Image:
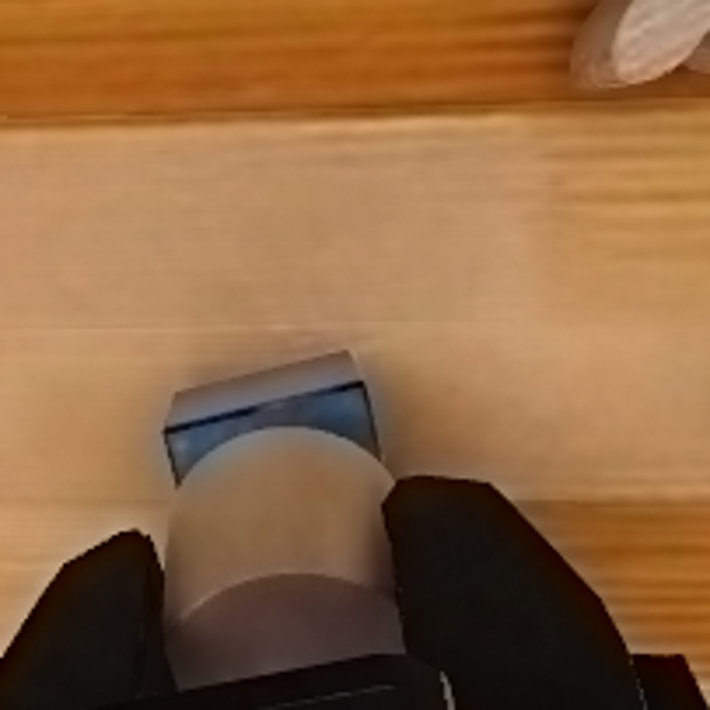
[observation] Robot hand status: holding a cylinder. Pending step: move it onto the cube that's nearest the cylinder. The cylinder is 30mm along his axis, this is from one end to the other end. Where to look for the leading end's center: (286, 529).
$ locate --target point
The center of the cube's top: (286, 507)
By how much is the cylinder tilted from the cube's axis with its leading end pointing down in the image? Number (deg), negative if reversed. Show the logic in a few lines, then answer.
Leading end at (286, 529)
20 mm back along its center line: (292, 627)
If it were straight, that would be at (290, 582)
The difference has a component of 47.2 px down in the image
At about 8.71 px/mm, that's 47.2 / 8.71 = 5.4 mm
Its back end leans asin(5.4 / 20) = 16° that way, so its leading end points up in the image
Answer: -16
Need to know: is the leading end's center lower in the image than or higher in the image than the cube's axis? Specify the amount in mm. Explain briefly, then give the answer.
Leading end at (286, 529), cube at (286, 507)
Gap along the axis ≈ 23.4 mm
Pushed straight on, it lands at (283, 482)
Its miss has a component of 24.8 px up in the image
Scale that way ≈ 6.89 px/mm
Offset = 24.8 / 6.89 = 3.6 mm
Answer: higher, 3.6 mm
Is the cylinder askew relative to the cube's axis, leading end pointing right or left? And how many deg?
left, 1°
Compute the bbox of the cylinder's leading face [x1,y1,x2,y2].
[168, 425, 406, 625]
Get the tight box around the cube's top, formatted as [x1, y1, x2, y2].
[157, 377, 413, 629]
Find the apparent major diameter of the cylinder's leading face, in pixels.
239 px
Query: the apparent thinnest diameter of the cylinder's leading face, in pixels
200 px
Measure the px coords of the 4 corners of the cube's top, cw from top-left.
(157, 428), (365, 377), (413, 584), (211, 629)
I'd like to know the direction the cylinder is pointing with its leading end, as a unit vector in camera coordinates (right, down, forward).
[0.07, -0.49, 0.87]
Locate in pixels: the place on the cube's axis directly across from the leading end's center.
(289, 557)
